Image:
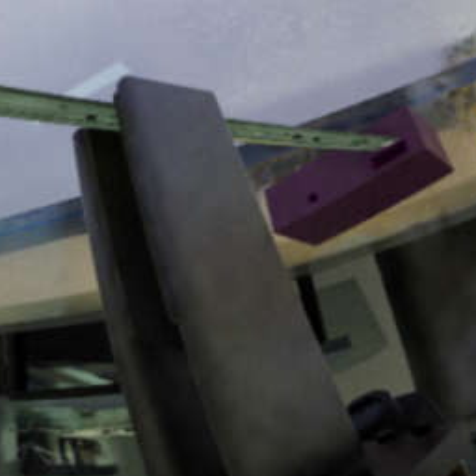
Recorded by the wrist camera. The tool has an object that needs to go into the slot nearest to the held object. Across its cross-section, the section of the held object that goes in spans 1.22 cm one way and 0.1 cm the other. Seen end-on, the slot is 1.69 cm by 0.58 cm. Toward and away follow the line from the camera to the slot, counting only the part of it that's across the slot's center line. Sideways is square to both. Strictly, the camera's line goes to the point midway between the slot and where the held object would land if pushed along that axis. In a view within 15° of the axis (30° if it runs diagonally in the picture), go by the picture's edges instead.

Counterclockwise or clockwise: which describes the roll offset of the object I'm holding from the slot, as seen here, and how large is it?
Clockwise, 11°.

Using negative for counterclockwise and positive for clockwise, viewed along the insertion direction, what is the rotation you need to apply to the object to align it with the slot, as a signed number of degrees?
-11°

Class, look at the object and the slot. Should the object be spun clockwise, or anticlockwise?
anticlockwise

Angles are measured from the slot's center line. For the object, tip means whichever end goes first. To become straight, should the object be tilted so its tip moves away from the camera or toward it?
It should be tilted so its tip moves toward the camera.

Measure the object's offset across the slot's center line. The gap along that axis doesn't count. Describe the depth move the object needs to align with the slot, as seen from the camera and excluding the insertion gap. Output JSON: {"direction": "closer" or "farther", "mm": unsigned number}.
{"direction": "closer", "mm": 2}

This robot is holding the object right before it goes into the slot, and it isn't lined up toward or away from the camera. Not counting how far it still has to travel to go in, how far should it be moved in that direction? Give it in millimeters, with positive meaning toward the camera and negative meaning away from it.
+2 mm

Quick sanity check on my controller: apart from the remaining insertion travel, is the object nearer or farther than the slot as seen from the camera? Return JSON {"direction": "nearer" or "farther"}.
{"direction": "farther"}

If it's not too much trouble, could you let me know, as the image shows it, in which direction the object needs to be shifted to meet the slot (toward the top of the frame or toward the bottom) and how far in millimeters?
Toward the bottom of the frame, 3 mm

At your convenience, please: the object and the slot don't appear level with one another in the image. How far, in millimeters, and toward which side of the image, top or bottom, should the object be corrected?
Toward the bottom, 3 mm

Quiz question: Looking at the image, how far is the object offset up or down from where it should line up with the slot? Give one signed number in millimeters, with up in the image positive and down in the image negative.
+3 mm

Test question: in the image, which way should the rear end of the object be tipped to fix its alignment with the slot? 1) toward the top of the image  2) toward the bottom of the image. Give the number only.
1

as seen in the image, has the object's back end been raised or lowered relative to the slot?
it's been lowered.

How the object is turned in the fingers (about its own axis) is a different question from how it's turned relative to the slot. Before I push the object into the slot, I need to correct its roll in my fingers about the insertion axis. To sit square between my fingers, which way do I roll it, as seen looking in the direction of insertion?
Counterclockwise

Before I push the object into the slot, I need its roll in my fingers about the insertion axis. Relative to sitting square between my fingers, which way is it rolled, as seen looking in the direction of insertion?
Clockwise

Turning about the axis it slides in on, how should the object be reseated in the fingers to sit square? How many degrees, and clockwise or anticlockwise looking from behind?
10 degrees anticlockwise
